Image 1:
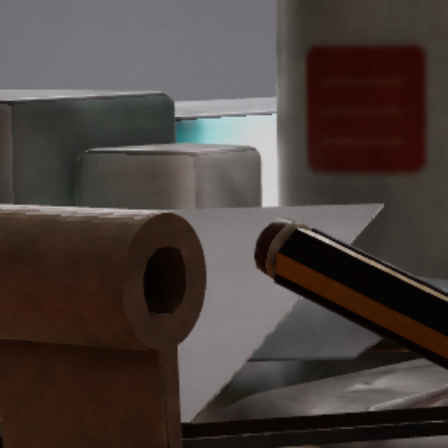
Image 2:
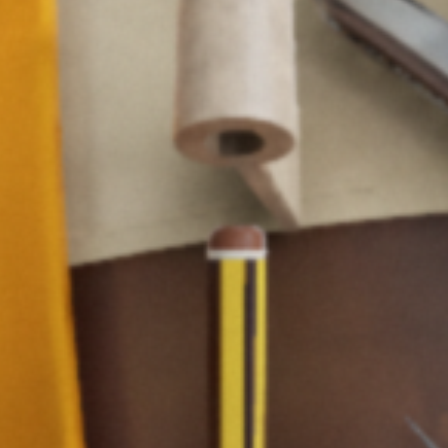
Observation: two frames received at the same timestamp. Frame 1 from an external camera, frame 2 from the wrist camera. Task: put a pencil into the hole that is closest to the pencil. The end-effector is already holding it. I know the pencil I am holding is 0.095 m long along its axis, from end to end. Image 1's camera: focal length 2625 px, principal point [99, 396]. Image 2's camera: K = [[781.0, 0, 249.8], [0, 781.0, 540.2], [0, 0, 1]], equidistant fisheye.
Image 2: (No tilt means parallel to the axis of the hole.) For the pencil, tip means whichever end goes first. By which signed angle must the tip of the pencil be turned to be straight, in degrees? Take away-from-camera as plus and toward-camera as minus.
+19°
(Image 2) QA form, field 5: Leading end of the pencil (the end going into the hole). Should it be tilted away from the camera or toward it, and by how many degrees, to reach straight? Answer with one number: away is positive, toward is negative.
19°
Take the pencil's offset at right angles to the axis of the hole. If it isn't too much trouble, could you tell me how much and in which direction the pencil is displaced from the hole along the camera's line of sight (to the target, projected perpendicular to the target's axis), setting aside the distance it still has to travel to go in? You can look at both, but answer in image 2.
5 mm toward the camera
